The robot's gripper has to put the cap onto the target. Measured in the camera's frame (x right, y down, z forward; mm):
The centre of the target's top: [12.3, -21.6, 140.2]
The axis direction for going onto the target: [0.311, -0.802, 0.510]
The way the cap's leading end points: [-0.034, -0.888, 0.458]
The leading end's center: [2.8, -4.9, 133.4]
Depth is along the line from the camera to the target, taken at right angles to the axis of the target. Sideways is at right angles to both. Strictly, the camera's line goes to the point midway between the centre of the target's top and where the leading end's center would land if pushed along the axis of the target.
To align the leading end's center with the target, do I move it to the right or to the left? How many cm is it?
Right, 0.29 cm

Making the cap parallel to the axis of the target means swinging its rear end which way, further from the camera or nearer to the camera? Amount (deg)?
Nearer, 2°

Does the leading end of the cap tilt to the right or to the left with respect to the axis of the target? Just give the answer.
Left

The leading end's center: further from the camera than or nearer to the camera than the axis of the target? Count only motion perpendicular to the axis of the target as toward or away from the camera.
Further
